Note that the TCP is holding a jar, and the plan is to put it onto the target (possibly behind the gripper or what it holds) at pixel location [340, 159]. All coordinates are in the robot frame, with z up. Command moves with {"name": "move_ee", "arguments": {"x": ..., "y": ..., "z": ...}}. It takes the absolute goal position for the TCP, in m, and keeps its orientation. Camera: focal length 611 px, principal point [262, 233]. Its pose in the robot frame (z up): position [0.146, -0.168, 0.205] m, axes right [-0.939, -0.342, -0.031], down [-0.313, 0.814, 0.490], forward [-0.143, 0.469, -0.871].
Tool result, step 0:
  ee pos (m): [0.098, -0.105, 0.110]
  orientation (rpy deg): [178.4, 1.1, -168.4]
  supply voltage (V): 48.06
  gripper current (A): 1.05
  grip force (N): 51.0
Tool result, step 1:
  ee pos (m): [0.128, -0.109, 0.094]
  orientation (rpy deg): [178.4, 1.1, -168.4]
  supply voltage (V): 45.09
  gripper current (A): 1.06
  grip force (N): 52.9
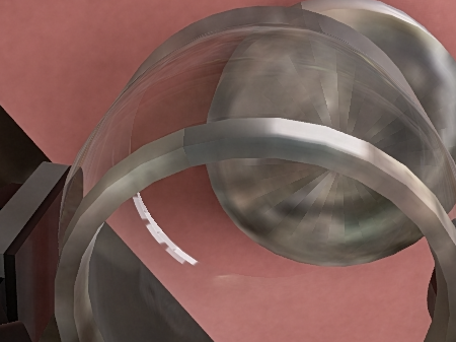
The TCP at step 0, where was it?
[0.098, -0.105, 0.110]
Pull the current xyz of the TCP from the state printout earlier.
[0.128, -0.109, 0.094]
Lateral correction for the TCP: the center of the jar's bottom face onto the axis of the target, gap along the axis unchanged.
{"name": "move_ee", "arguments": {"x": 0.111, "y": -0.116, "z": 0.094}}
